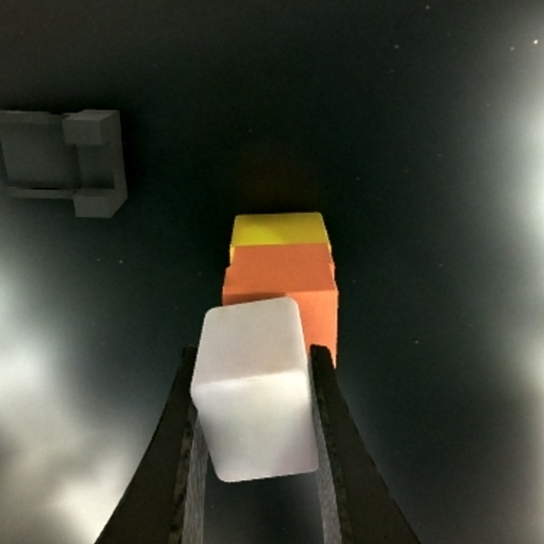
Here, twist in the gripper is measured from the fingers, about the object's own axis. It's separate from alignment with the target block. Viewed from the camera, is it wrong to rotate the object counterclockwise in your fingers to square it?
Yes
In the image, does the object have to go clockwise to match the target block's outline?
Yes.
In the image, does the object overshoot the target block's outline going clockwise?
No.
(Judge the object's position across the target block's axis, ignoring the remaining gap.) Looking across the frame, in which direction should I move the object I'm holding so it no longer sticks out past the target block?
To the right.
